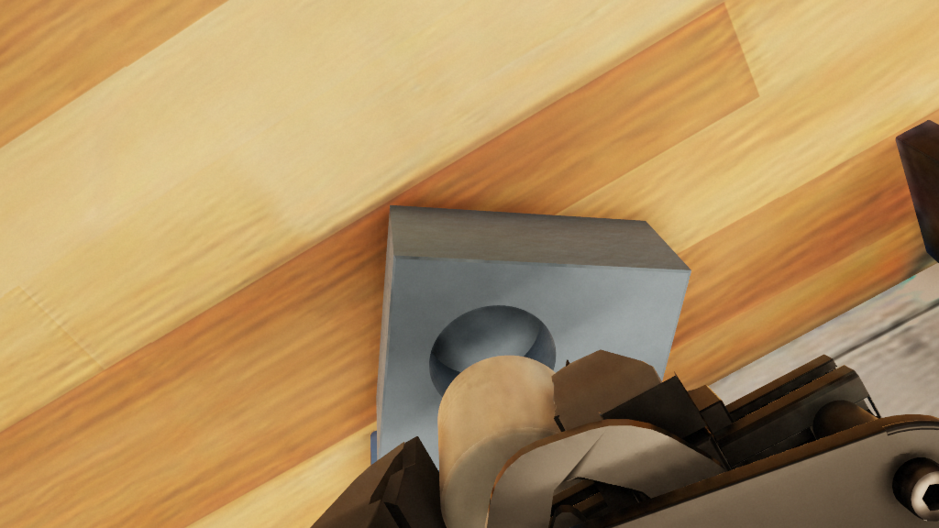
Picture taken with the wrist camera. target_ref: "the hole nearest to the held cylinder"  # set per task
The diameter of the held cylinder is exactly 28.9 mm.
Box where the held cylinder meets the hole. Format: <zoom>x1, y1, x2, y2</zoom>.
<zoom>370, 248, 650, 528</zoom>
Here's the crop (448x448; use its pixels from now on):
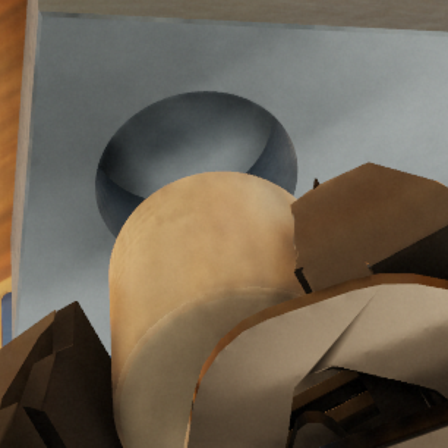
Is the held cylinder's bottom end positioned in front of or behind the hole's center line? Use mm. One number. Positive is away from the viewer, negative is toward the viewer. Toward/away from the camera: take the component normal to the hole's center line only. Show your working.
Leading end at [217, 267], hole at [197, 181]
Gap along the axis ≈ 26.8 mm
Pushed straight in, it lands at [187, 160]
Its miss has a component of 22.8 px toward the viewer
Scale that way ≈ 5.46 px/mm
Offset = 22.8 / 5.46 = 4.2 mm
Answer: -4.2
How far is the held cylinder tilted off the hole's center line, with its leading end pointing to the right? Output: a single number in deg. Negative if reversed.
2
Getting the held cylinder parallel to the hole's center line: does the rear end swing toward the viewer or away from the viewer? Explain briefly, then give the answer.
If it were straight, the held cylinder would be seen about 38° from end-on
It's seen about 30° from end-on
Its rear end leans 38 - 30 = 8° toward the viewer, so its leading end points away from the viewer
Answer: Away
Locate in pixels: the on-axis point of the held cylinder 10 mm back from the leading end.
[225, 307]
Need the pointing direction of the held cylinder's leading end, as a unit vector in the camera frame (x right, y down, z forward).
[-0.06, -0.29, 0.95]
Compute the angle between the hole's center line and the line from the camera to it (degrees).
34°
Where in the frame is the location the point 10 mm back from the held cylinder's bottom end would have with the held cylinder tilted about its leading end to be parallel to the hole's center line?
[231, 316]
